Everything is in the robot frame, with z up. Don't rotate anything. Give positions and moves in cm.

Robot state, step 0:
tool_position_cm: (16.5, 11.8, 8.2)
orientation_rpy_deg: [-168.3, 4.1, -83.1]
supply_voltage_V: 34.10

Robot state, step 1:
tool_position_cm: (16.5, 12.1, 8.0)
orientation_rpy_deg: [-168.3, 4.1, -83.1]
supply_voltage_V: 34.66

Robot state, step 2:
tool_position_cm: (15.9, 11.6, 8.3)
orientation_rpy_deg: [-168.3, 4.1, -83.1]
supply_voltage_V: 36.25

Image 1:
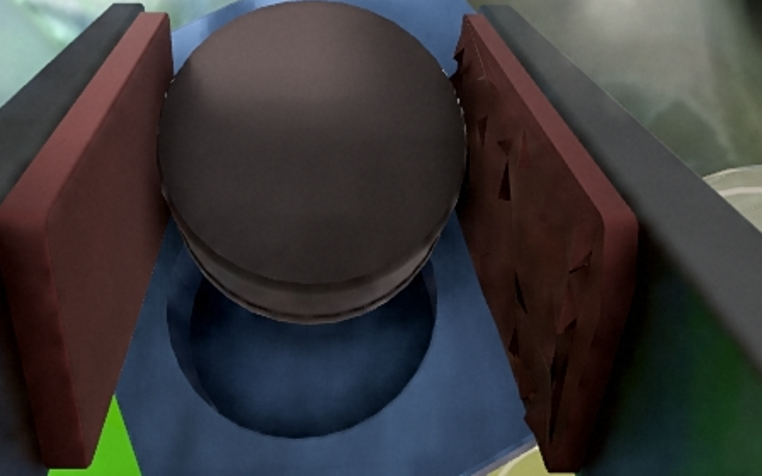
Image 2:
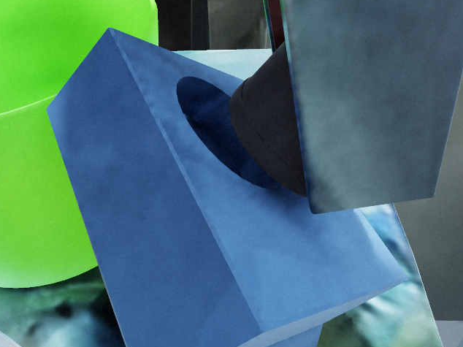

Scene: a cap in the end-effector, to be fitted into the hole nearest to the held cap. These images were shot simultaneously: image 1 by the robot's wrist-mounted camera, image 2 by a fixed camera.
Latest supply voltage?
36.25 V
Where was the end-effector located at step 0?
(16.5, 11.8, 8.2)
